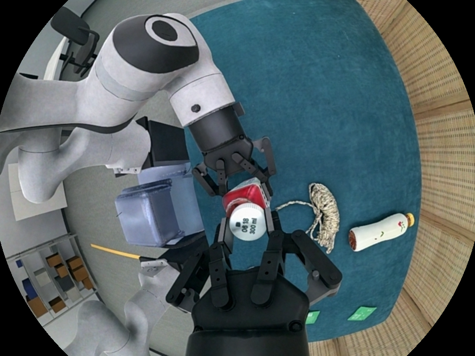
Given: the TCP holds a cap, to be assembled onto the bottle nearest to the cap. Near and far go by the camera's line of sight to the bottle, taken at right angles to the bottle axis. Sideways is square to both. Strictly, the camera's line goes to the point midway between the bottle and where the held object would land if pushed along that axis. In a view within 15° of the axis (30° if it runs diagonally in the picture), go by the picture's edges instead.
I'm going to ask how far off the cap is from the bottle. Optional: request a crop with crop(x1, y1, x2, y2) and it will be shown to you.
crop(210, 170, 310, 270)
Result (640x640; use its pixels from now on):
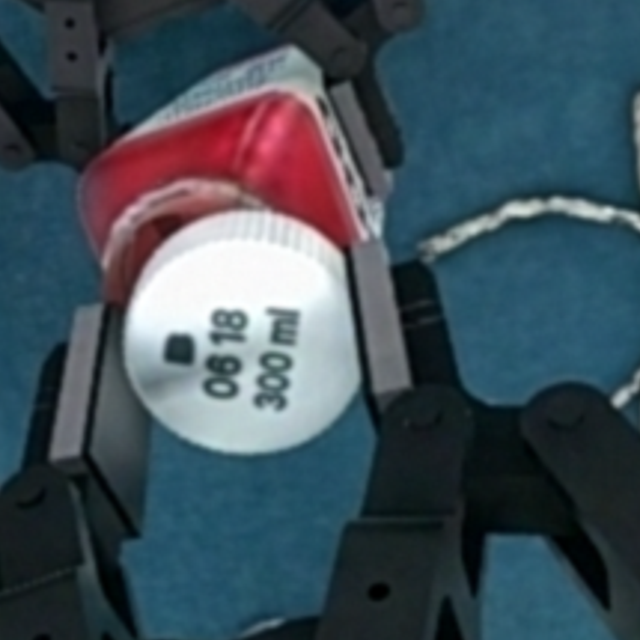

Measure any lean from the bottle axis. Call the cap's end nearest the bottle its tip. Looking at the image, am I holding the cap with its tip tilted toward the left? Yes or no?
Yes

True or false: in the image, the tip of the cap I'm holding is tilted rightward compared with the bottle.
False

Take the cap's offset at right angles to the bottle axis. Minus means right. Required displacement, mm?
11.4 mm

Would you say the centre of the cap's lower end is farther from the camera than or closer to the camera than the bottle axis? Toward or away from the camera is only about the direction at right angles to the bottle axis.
Closer

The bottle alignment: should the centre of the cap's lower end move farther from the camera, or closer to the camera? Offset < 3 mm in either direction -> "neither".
Farther
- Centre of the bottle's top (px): (201, 277)
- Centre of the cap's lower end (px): (250, 311)
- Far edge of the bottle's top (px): (156, 358)
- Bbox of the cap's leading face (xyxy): [142, 209, 359, 404]
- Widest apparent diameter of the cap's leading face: 217 px
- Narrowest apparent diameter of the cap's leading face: 193 px
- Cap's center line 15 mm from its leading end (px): (243, 349)
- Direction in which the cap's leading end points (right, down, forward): [0.14, -0.21, 0.97]
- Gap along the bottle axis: 29.2 mm
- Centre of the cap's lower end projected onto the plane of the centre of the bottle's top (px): (273, 261)
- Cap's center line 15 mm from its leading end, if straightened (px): (235, 341)
